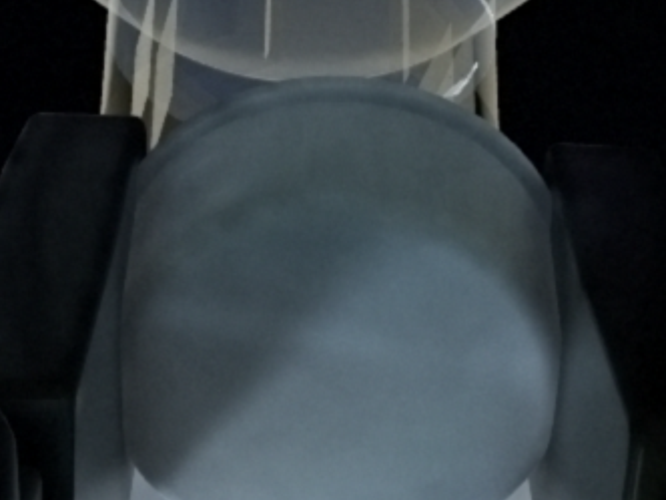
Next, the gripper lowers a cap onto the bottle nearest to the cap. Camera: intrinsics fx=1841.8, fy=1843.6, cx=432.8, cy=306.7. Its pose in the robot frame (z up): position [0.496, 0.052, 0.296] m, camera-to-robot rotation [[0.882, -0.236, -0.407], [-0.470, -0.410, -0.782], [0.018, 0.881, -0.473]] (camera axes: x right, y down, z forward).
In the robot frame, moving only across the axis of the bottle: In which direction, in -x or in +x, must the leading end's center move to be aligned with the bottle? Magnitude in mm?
-x, 0.5 mm
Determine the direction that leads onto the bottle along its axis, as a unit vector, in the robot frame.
[0.00, 0.00, -1.00]
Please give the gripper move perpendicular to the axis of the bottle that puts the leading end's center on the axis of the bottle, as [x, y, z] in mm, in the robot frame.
[-0.5, 3.9, 0.0]
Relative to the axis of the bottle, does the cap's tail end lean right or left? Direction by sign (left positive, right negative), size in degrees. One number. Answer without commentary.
1
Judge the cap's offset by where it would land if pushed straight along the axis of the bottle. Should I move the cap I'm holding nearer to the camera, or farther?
I should move it nearer.
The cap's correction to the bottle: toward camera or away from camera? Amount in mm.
Toward camera, 3.1 mm.
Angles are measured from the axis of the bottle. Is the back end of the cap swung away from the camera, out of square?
No
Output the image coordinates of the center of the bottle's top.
x=300, y=154
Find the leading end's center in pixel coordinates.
x=338, y=277
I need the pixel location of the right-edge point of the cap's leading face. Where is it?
x=568, y=282
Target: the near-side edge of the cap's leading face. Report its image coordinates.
x=343, y=72
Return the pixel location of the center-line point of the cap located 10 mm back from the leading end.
x=336, y=375
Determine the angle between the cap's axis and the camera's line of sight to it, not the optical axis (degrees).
35°
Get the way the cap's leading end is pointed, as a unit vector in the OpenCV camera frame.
[-0.03, -0.59, 0.81]
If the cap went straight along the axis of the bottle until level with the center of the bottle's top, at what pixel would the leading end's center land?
x=338, y=180
